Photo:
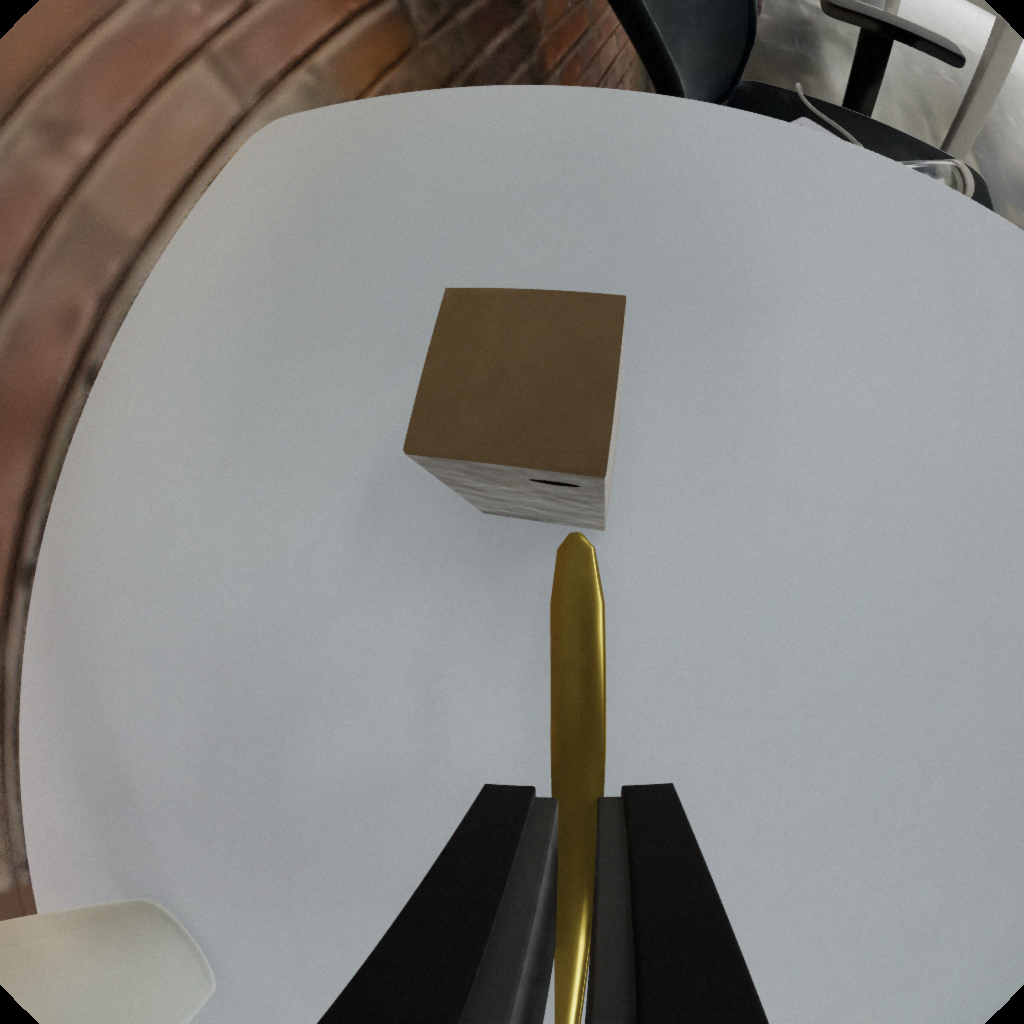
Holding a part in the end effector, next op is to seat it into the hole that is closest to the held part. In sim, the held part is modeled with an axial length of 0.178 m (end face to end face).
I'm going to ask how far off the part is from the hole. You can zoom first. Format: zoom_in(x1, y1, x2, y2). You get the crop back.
zoom_in(390, 440, 720, 770)
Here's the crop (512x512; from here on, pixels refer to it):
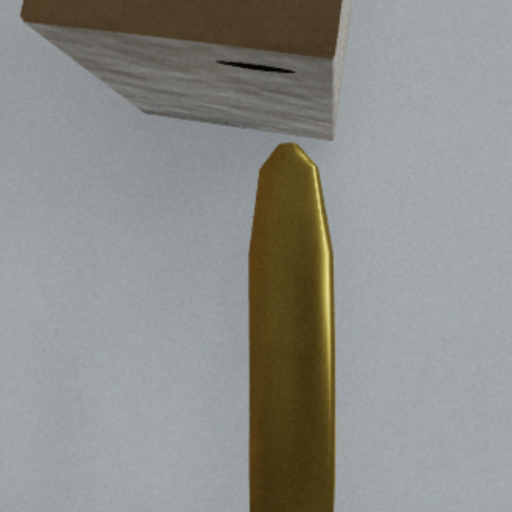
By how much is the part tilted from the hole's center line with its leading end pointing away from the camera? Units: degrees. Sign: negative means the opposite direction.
2
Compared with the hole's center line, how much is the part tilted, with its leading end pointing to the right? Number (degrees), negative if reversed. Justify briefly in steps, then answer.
Leading end at x=287, y=144
20 mm back along its center line: x=292, y=389
If it were straight, that would be at x=245, y=384
The difference has a component of 46.1 px to the right
At about 12.36 px/mm, that's 46.1 / 12.36 = 3.7 mm
Its rear end leans asin(3.7 / 20) = 11° that way, so its leading end points to the left
Answer: -11
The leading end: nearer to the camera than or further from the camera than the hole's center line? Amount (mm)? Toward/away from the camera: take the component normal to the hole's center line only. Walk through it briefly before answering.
Leading end at x=287, y=144, hole at x=255, y=67
Gap along the axis ≈ 7.4 mm
Pushed straight in, it lands at x=301, y=57
Its miss has a component of 16.6 px nearer to the camera
Scale that way ≈ 2.69 px/mm
Offset = 16.6 / 2.69 = 6.2 mm
Answer: nearer, 6.2 mm
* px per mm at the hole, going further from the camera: 2.5
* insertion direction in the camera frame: [0.17, -0.97, 0.15]
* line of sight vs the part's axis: 81°
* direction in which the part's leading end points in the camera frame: [-0.01, -0.98, 0.21]
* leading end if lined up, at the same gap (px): x=242, y=145
